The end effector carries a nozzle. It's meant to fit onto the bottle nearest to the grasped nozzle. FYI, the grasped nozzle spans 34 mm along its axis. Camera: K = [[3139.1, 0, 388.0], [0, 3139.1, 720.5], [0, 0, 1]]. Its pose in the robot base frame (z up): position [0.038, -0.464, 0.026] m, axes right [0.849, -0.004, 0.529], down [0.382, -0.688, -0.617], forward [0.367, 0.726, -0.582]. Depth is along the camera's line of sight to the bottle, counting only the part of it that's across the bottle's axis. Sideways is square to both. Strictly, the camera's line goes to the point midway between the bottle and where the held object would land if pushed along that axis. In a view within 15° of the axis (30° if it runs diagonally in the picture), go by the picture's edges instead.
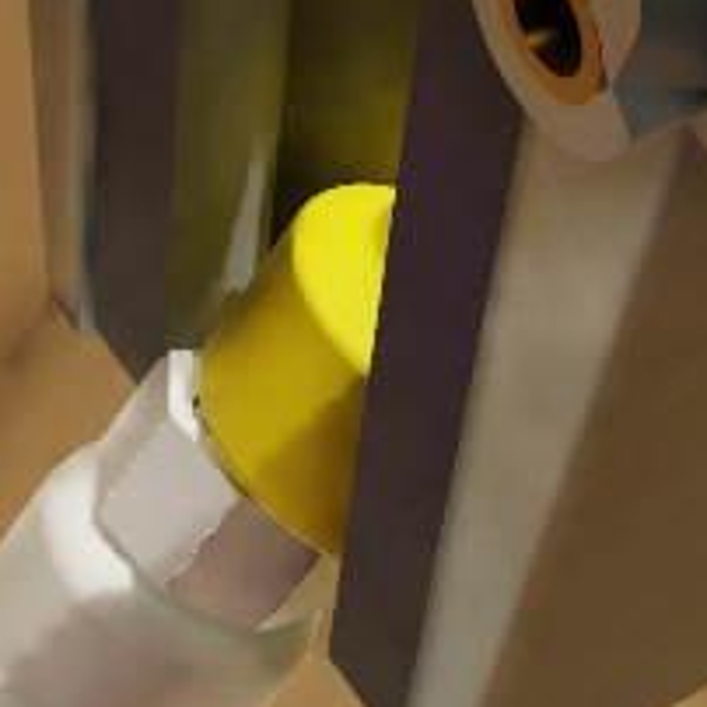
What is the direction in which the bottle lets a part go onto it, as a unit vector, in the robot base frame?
[0.00, 0.00, -1.00]
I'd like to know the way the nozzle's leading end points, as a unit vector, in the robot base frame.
[0.00, 0.00, -1.00]
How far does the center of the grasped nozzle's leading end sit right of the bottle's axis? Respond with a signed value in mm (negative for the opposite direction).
+3.7
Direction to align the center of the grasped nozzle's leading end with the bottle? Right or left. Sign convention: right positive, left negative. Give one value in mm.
-3.7
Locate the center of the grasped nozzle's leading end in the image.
(349, 456)
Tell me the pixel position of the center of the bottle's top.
(284, 428)
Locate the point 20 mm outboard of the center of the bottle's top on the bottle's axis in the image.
(484, 165)
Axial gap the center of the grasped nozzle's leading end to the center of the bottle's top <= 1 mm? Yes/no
Yes
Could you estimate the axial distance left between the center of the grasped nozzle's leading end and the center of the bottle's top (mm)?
0.5 mm
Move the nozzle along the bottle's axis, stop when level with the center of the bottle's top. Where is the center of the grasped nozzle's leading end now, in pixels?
(344, 462)
